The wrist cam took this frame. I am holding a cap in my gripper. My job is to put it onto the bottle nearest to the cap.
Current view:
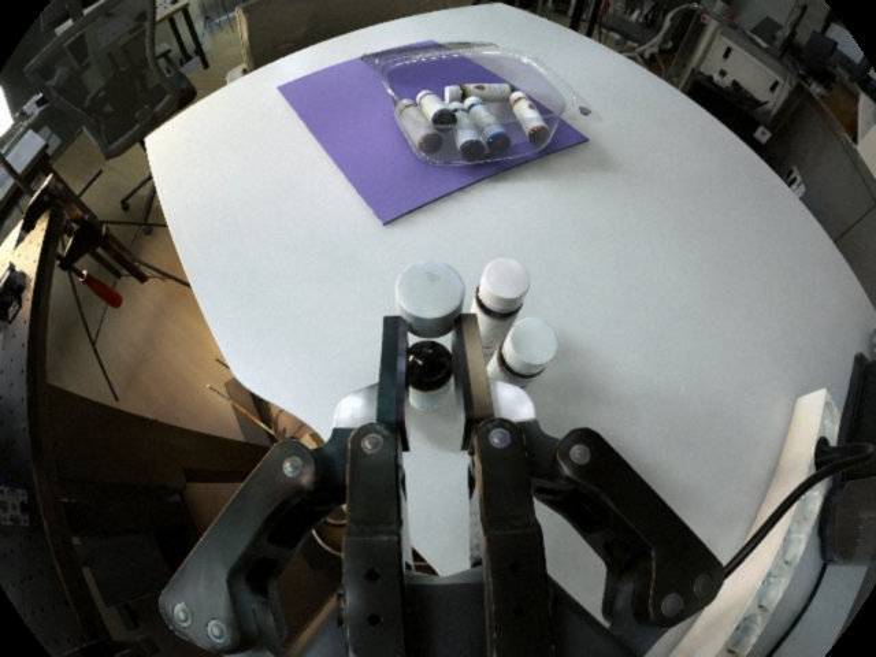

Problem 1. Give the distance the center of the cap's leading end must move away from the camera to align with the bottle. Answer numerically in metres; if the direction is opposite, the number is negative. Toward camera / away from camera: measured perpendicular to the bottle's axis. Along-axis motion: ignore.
-0.007
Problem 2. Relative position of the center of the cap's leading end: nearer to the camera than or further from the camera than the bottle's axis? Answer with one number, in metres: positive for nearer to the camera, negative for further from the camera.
-0.007
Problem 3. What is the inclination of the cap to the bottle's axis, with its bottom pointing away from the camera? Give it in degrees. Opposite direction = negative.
-3.3
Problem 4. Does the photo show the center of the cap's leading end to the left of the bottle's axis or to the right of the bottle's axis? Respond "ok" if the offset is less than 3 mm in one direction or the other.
ok
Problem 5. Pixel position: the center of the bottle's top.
(427, 358)
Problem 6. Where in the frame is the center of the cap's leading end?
(429, 309)
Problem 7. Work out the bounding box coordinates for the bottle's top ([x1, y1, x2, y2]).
[407, 340, 447, 378]
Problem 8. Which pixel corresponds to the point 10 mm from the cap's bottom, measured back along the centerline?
(429, 293)
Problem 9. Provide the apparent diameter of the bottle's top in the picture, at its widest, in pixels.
39 px
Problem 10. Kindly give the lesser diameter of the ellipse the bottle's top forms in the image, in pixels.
37 px
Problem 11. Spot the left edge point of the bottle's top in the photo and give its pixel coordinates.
(407, 358)
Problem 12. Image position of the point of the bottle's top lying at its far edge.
(427, 340)
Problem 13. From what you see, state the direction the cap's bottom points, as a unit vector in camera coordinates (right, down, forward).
[-0.03, 0.44, 0.90]
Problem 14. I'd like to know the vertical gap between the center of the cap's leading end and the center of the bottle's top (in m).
0.032 m
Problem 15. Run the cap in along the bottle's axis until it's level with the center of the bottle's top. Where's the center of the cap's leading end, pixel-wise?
(429, 342)
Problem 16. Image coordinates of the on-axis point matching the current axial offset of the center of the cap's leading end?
(427, 329)
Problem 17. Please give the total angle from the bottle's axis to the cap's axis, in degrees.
3.3°
